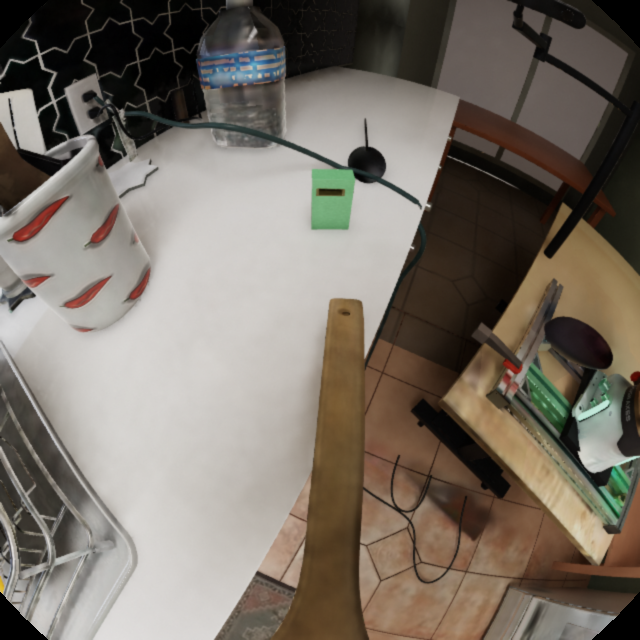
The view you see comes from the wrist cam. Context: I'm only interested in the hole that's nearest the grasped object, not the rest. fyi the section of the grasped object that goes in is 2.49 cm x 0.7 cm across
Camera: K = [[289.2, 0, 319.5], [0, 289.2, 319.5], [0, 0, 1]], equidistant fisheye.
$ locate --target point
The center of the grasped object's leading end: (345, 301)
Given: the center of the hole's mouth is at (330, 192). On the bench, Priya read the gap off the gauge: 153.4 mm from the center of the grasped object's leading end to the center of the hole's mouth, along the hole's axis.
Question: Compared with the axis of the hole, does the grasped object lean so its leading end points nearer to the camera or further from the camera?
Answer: further

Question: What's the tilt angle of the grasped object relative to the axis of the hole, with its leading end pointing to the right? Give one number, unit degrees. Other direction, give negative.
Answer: 4

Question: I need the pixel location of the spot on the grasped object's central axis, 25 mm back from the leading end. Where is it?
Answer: (345, 319)

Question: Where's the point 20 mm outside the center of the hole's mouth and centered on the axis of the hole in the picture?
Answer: (332, 202)

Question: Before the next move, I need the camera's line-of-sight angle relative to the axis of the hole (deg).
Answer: 34°

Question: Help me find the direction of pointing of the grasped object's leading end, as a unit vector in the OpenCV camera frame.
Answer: [0.09, -0.55, 0.83]

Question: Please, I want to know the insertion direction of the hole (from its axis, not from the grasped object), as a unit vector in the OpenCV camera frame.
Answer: [-0.05, -0.85, 0.52]

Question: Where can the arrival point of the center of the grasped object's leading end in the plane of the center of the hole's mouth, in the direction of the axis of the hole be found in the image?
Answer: (330, 189)

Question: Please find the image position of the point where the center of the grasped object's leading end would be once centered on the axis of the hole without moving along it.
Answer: (345, 304)

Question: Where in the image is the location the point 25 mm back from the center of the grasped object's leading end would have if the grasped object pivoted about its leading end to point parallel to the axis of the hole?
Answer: (349, 330)
